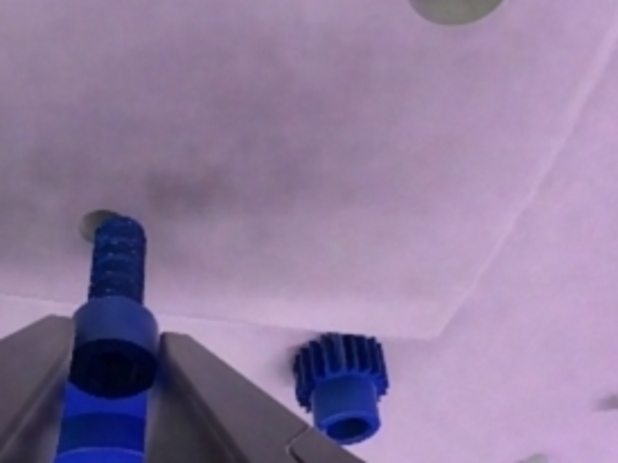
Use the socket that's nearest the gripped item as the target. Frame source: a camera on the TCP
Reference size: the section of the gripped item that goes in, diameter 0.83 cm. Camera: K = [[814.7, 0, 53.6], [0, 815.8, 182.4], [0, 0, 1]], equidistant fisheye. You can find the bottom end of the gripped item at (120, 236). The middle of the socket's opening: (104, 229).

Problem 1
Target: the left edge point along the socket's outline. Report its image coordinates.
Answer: (78, 227)
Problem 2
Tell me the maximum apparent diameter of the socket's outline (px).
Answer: 51 px
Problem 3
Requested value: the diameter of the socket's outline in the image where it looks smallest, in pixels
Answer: 35 px
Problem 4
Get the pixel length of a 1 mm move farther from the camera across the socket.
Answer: 3.9
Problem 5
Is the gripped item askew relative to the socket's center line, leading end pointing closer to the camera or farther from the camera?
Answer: Farther
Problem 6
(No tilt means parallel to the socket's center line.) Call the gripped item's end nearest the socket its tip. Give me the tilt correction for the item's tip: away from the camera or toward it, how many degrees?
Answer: Toward the camera, 7°
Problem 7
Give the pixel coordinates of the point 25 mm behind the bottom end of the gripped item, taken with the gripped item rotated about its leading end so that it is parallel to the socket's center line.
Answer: (113, 365)
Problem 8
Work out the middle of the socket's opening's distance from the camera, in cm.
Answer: 14.4 cm
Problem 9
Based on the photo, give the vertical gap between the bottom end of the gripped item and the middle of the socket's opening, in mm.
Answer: 9.5 mm
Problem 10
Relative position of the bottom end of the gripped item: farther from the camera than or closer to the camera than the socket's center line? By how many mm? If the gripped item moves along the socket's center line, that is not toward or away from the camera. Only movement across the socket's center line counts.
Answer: Closer, 8.6 mm
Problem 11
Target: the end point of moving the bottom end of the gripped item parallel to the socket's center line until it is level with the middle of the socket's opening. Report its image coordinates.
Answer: (122, 194)
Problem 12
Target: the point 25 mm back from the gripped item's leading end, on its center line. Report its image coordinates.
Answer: (115, 351)
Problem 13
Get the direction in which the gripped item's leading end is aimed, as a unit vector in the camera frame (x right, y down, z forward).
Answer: [0.09, -0.58, 0.81]
